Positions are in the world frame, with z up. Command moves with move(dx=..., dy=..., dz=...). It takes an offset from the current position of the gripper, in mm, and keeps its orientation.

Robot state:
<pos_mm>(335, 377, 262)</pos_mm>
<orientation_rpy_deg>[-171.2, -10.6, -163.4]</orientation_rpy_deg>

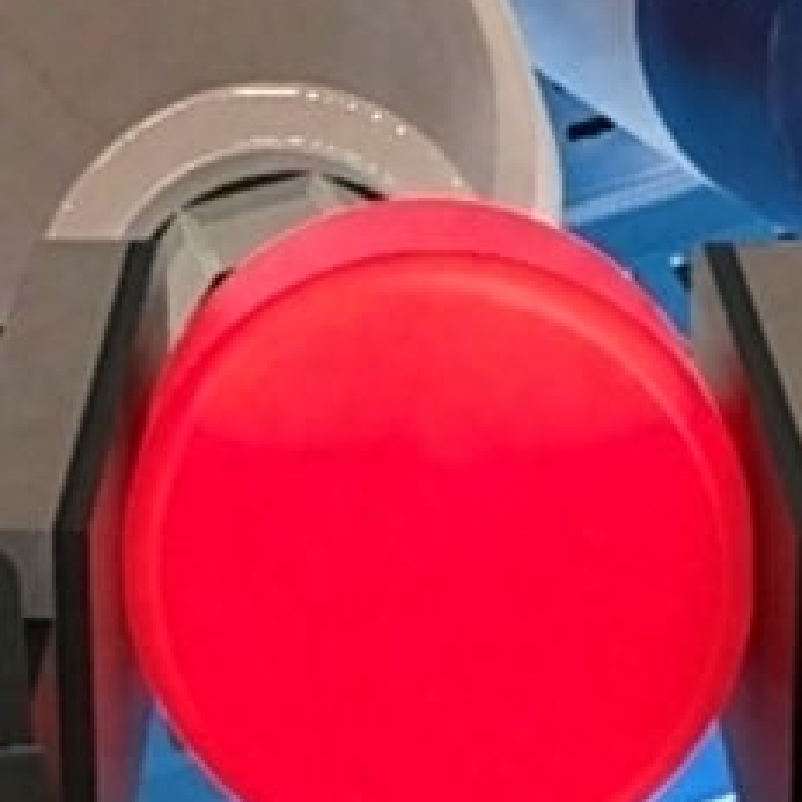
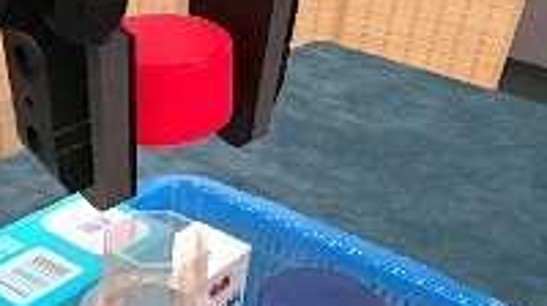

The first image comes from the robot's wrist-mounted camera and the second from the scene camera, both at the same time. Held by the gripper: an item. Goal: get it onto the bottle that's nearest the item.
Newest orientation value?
[-171.2, -10.6, -163.4]
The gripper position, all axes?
(335, 377, 262)
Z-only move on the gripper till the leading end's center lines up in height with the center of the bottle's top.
move(dx=0, dy=0, dz=-27)
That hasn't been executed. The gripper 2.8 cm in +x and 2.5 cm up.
move(dx=28, dy=0, dz=25)
